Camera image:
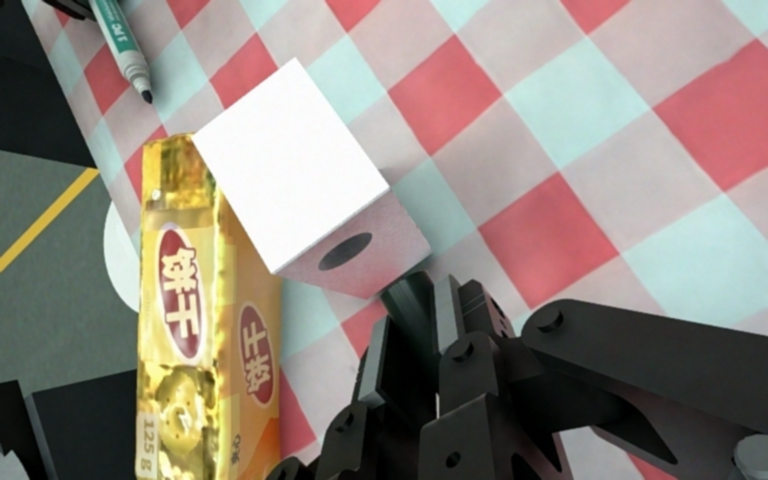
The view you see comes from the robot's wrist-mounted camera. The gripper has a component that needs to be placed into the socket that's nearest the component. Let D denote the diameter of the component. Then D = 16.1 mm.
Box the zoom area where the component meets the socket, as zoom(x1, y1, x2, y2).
zoom(280, 170, 470, 360)
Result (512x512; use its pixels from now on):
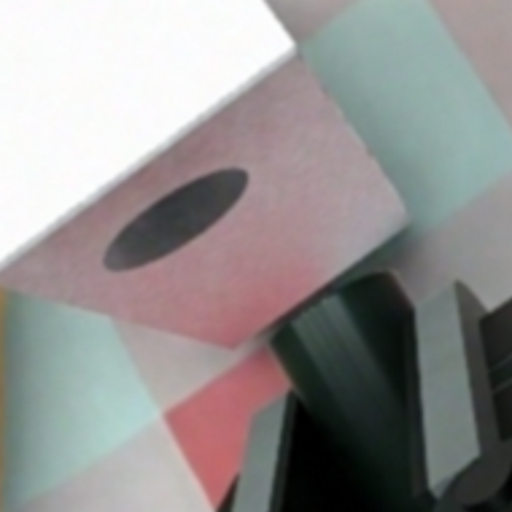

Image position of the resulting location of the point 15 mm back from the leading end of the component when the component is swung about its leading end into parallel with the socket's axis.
(409, 422)

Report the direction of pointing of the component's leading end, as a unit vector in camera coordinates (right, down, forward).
[-0.50, -0.82, 0.27]

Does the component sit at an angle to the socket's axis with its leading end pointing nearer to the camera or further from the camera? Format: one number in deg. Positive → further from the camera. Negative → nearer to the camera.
-1

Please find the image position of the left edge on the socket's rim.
(106, 268)

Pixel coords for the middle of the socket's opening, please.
(177, 221)

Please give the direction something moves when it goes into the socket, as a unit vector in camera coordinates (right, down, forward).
[-0.55, -0.79, 0.28]

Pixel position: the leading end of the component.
(330, 307)

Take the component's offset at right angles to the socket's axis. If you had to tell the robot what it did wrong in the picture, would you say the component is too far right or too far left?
I'd say it's too far right.

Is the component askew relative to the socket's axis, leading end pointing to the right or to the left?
Right

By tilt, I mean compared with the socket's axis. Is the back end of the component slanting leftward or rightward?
It slants leftward.

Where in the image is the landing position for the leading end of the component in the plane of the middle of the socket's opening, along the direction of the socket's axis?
(243, 179)

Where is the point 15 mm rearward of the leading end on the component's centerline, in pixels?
(402, 427)

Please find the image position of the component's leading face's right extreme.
(393, 269)
